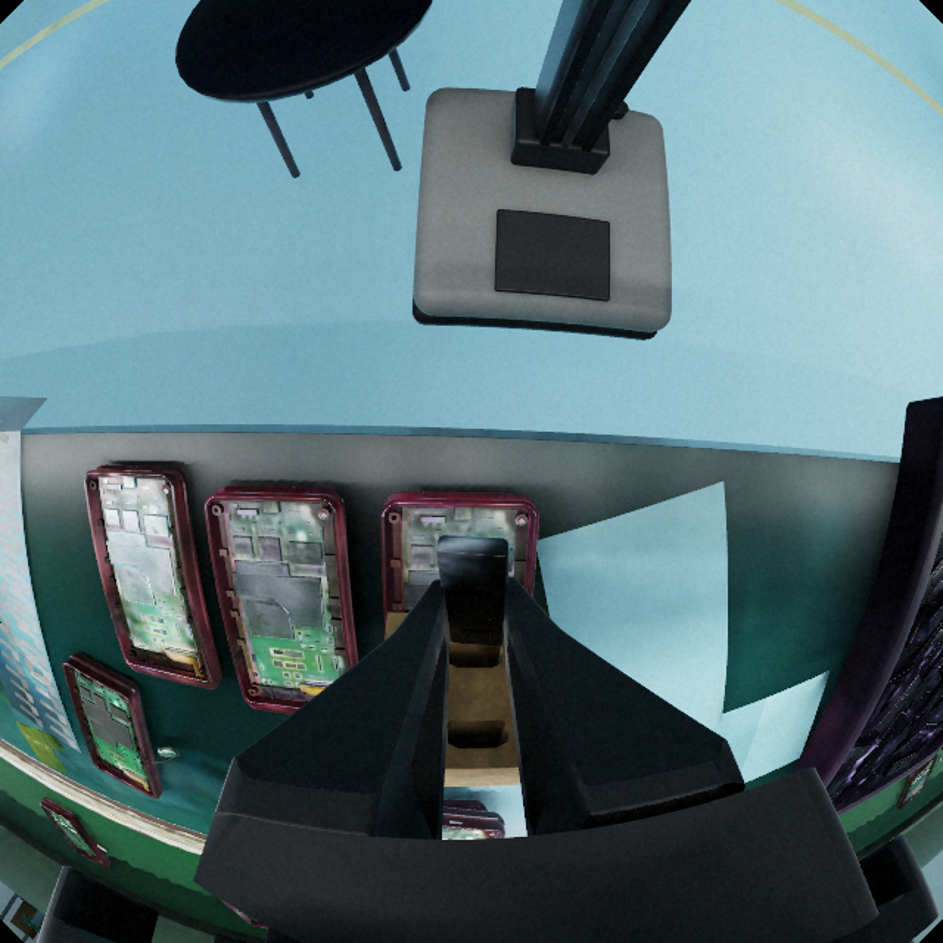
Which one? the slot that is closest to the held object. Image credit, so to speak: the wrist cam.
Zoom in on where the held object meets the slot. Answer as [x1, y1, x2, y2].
[350, 520, 570, 740]
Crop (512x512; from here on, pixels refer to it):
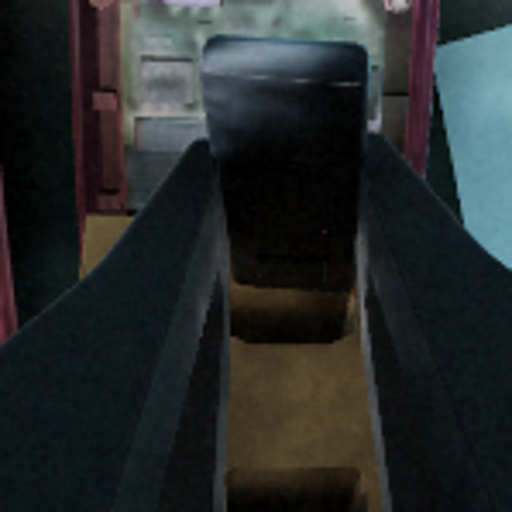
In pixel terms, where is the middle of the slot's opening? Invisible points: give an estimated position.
[289, 316]
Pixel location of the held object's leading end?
[294, 275]
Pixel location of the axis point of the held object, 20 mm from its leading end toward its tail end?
[290, 197]
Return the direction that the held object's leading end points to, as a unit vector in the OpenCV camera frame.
[0.03, 0.74, 0.68]
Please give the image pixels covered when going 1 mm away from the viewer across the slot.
6.4
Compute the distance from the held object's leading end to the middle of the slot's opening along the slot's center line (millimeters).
13.2 mm
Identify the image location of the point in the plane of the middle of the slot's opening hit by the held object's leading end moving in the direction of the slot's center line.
[290, 318]
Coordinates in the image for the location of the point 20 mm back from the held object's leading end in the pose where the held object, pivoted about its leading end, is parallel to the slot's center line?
[303, 194]
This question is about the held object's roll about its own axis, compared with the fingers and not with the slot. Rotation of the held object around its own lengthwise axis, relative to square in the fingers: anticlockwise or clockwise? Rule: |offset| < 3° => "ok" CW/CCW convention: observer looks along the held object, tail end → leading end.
Clockwise
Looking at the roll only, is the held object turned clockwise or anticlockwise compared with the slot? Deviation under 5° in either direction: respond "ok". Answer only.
Clockwise
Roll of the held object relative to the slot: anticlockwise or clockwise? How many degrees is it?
Clockwise, 7°
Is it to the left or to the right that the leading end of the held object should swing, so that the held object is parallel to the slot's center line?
Left
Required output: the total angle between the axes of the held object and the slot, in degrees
4°
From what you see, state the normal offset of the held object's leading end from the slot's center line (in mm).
0.4 mm
